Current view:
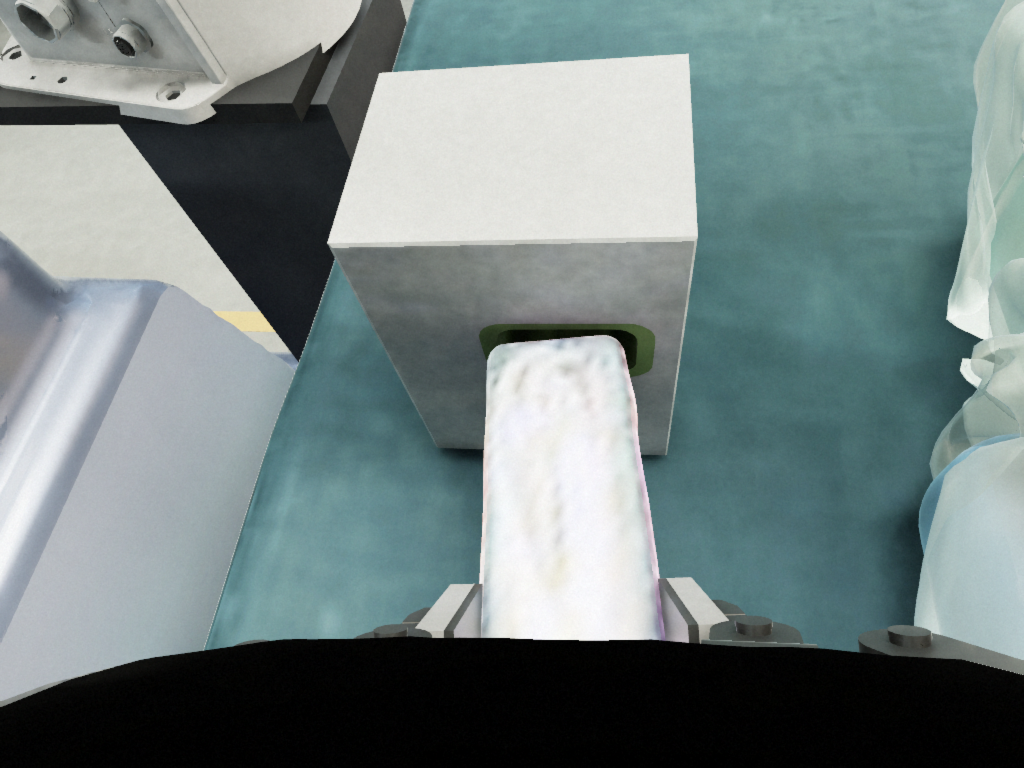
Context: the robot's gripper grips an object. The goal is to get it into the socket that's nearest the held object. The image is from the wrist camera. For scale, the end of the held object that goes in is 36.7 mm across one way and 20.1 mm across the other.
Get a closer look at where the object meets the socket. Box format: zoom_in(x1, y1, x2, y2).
zoom_in(320, 210, 830, 720)
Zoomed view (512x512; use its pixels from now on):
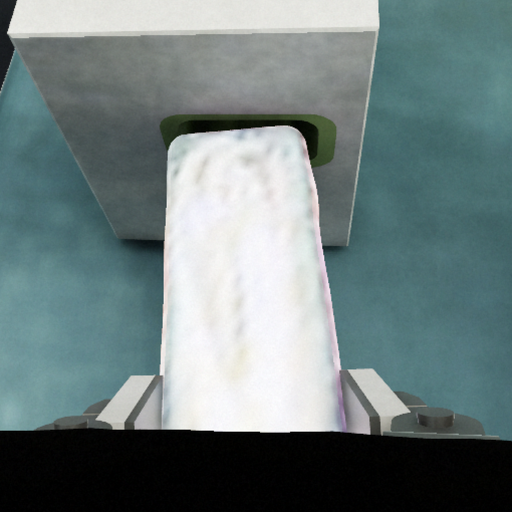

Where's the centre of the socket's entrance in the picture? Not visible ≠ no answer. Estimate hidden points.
(248, 142)

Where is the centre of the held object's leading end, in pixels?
(237, 144)

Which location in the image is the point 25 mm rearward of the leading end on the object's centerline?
(242, 227)

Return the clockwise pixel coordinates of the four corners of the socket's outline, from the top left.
(173, 119), (319, 120), (317, 163), (185, 161)

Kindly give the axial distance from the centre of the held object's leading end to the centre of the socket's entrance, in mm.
4.5 mm

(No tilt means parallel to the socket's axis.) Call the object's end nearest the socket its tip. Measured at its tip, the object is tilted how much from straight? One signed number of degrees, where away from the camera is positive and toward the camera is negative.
+5°

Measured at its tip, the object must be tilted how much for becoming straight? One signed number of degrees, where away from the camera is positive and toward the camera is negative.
-5°

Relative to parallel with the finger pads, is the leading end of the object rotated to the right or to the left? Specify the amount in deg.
Left, 1 degree

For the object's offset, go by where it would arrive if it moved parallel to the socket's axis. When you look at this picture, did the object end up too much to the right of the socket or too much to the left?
left

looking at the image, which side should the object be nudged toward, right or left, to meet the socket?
right

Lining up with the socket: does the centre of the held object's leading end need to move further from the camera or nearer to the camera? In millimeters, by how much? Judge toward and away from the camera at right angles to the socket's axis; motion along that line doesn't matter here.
Further, 5.4 mm

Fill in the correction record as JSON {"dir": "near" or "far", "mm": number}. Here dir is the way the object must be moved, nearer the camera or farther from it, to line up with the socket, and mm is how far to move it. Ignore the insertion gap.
{"dir": "far", "mm": 5.4}

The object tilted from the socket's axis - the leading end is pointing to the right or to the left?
Left

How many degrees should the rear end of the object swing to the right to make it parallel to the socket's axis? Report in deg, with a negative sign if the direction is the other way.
-6

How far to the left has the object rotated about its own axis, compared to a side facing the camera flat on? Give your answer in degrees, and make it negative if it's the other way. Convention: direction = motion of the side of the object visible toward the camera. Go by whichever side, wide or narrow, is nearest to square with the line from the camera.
2
